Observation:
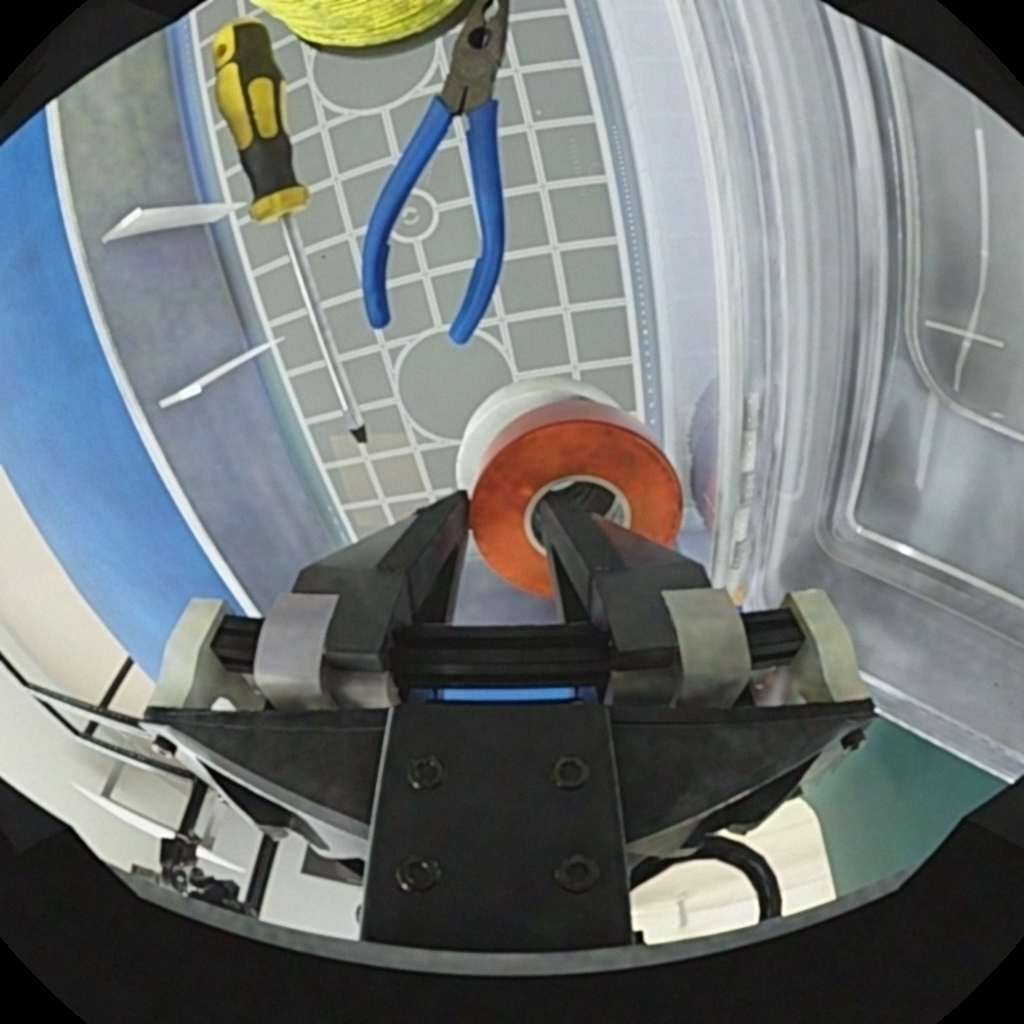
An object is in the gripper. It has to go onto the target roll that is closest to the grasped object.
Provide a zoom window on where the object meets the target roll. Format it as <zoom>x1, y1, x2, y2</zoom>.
<zoom>290, 250, 750, 710</zoom>
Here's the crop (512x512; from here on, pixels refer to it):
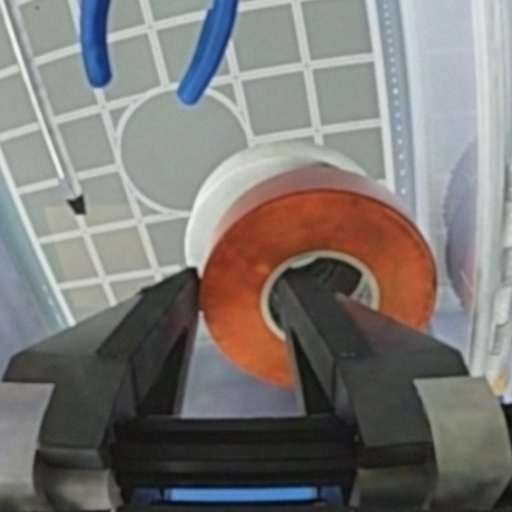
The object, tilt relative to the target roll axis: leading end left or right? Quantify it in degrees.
0°
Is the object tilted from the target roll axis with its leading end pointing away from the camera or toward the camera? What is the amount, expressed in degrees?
Away, 1°
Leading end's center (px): (316, 270)
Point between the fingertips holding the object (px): (239, 275)
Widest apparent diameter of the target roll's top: 209 px
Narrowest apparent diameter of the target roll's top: 177 px
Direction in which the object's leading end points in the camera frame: [0.04, -0.56, 0.83]
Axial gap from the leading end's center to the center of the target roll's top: 11.3 mm
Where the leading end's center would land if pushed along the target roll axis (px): (314, 253)
